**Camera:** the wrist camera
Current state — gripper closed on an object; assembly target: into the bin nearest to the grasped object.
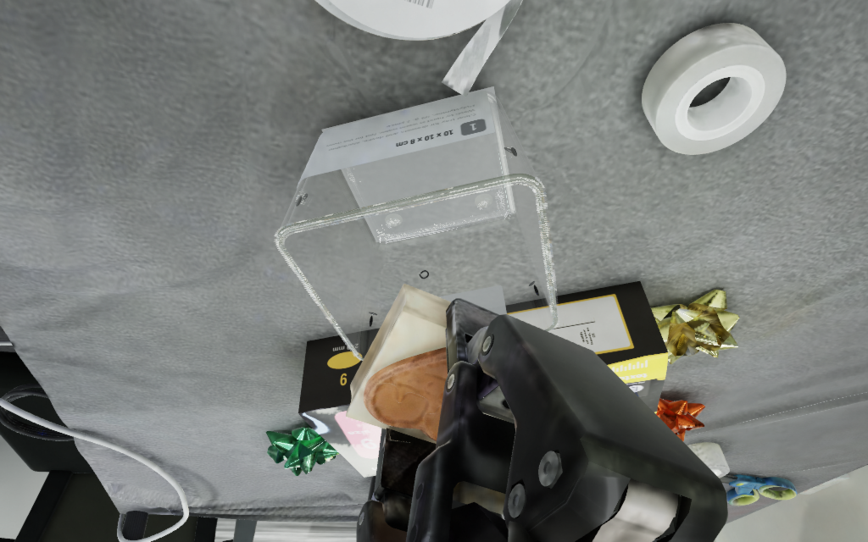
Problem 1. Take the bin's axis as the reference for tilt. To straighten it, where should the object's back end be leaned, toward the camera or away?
It should be leaned away from the camera.

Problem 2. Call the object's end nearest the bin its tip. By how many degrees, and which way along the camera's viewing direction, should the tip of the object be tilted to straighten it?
20° toward the camera

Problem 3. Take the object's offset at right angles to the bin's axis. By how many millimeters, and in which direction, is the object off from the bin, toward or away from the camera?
1.1 mm away from the camera

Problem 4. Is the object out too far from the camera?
Yes
